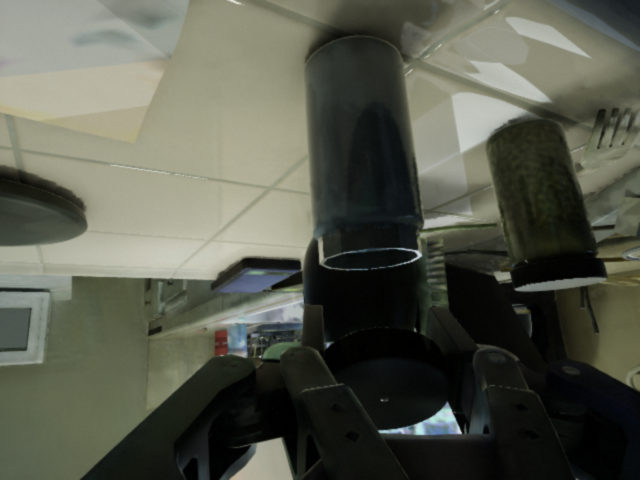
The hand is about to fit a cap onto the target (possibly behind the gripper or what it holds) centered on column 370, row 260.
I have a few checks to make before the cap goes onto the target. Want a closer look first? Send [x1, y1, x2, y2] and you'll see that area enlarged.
[190, 170, 480, 460]
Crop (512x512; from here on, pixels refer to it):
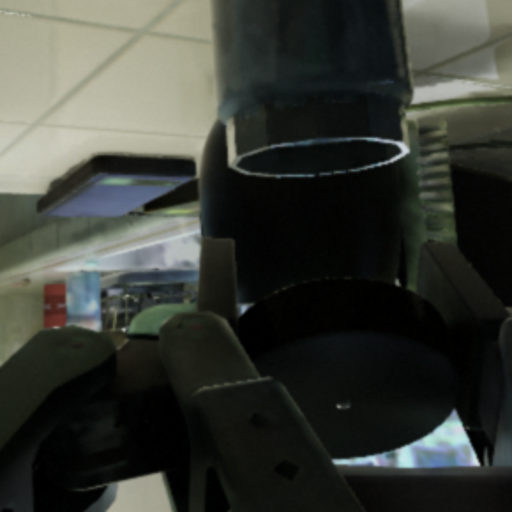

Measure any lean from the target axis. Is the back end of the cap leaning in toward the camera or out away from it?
toward

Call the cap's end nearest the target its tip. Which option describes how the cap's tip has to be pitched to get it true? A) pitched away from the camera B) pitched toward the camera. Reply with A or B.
B

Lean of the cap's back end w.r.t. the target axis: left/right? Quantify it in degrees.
right, 2°
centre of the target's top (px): [318, 159]
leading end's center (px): [335, 347]
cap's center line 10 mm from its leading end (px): [341, 392]
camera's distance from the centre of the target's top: 15.8 cm
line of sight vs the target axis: 79°
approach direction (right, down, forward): [-0.06, -0.97, 0.25]
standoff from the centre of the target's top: 38 mm
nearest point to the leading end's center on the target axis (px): [336, 347]
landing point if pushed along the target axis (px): [318, 160]
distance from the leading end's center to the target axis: 1 mm
